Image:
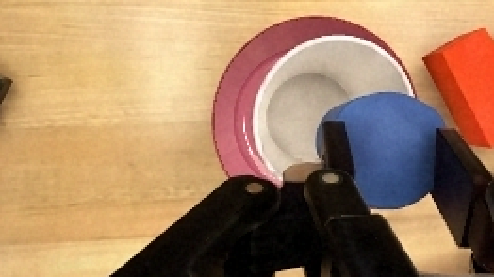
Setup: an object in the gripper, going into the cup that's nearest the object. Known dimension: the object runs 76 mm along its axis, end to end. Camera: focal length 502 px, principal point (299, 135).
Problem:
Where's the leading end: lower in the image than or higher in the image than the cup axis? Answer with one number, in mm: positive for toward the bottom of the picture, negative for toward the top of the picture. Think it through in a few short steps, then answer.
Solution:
Leading end at (357, 141), cup at (335, 117)
Gap along the axis ≈ 4.9 mm
Pushed straight in, it lands at (355, 140)
Its miss has a component of 23.5 px toward the bottom of the picture
Scale that way ≈ 2.07 px/mm
Offset = 23.5 / 2.07 = 11.4 mm
Final answer: 11.4
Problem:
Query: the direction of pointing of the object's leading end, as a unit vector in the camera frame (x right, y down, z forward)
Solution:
[-0.04, -0.03, 1.00]
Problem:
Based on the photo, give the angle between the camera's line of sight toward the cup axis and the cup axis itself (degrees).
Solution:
12 degrees
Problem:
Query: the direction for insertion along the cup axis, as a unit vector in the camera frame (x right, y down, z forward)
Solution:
[-0.13, -0.04, 0.99]
